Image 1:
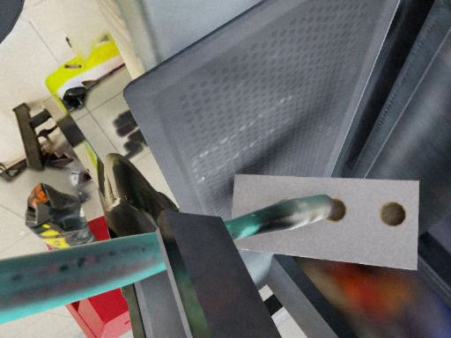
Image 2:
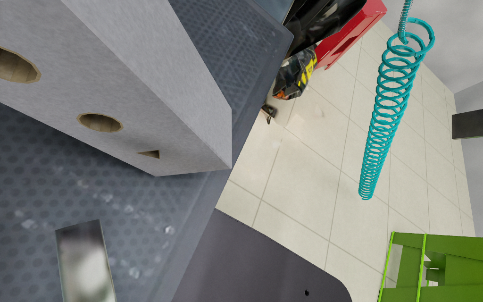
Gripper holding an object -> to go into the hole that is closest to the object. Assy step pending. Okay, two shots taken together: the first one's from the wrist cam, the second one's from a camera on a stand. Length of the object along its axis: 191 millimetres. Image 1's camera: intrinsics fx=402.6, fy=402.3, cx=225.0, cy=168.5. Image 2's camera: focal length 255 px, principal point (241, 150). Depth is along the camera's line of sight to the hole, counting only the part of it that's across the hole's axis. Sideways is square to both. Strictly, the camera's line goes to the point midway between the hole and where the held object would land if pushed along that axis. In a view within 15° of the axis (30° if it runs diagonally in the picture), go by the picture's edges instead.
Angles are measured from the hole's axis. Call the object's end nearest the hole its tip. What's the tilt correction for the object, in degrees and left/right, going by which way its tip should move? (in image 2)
18° right

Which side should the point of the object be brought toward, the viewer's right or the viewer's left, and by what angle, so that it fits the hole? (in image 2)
The viewer's right, 18°
